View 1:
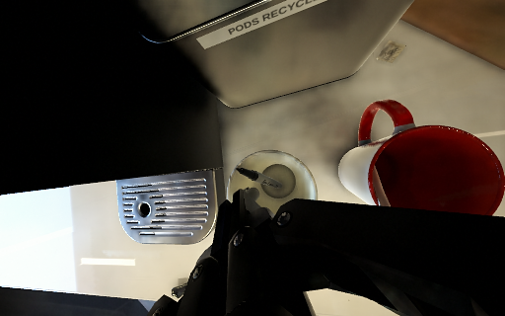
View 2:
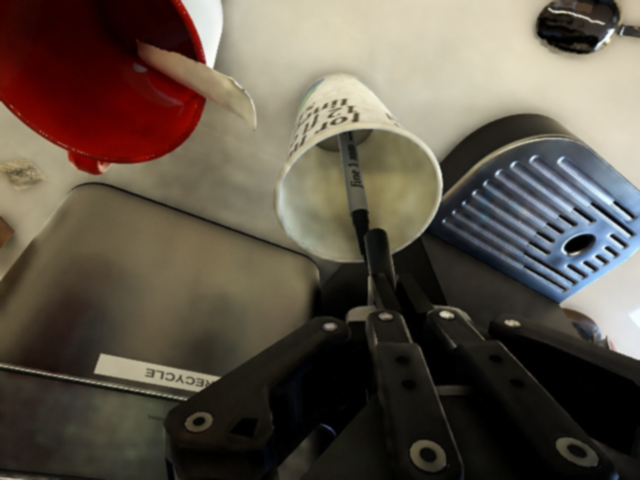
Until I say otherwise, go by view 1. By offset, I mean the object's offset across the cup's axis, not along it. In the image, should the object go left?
No
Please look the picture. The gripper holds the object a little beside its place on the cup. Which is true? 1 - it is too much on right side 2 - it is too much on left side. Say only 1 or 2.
2
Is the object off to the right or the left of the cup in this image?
The left
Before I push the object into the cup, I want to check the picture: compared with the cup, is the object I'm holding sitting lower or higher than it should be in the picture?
higher
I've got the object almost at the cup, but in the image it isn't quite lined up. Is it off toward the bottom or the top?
top
